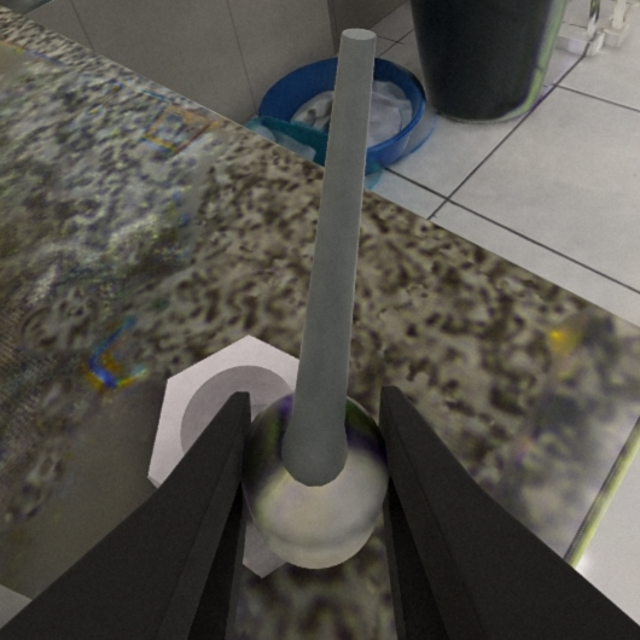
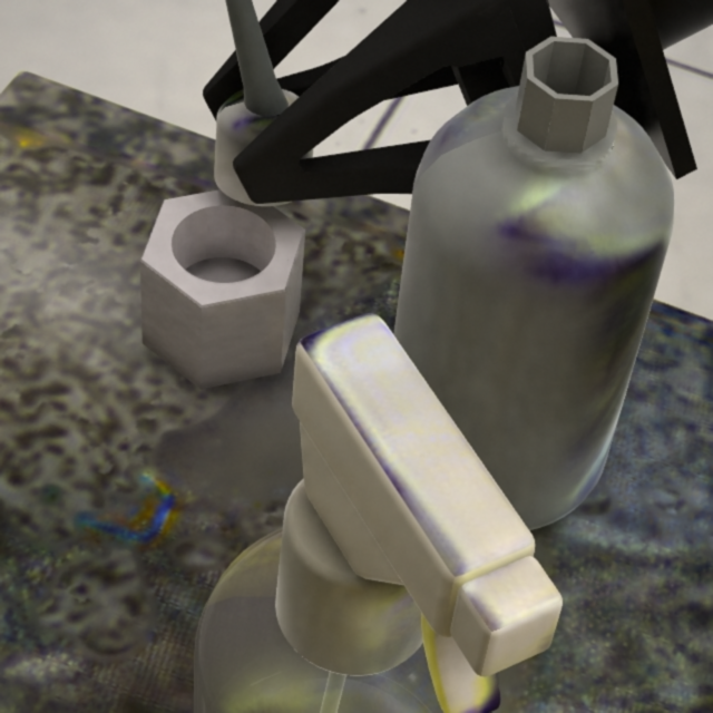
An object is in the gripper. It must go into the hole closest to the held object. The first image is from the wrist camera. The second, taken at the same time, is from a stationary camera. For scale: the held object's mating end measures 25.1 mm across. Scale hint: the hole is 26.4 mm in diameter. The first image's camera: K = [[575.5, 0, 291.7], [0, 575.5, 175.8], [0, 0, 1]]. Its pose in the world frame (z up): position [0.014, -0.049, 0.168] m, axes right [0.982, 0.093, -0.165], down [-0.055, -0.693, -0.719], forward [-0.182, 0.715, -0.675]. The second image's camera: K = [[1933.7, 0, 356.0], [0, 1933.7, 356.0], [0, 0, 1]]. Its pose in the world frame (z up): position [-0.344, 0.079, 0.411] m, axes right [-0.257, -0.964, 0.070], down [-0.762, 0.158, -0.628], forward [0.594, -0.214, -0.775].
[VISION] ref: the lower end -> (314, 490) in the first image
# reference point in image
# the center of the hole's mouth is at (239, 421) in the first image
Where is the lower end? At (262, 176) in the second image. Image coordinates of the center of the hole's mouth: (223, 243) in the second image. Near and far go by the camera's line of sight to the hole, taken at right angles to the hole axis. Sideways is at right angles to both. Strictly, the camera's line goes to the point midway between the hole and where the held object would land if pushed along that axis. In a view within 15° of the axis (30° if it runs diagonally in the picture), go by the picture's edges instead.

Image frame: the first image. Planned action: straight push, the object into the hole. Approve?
No. Swing the object's rear end 5.2° left and 7.6° to the far side, pivoting on its lower end. Move the object 7.6 mm left and 21.5 mm to the far side. Then guide it straight in.
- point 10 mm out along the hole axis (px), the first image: (228, 400)
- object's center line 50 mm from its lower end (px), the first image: (315, 382)
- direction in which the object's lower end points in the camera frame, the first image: [0.03, 0.67, 0.74]
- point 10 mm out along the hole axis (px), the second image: (224, 216)
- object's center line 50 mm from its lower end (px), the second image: (274, 10)
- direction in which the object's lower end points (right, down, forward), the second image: [-0.09, 0.74, 0.66]
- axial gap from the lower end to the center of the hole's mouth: 3.3 mm
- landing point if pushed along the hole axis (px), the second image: (262, 185)
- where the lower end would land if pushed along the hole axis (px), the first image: (316, 496)
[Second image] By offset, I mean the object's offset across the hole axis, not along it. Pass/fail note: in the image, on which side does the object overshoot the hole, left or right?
Right
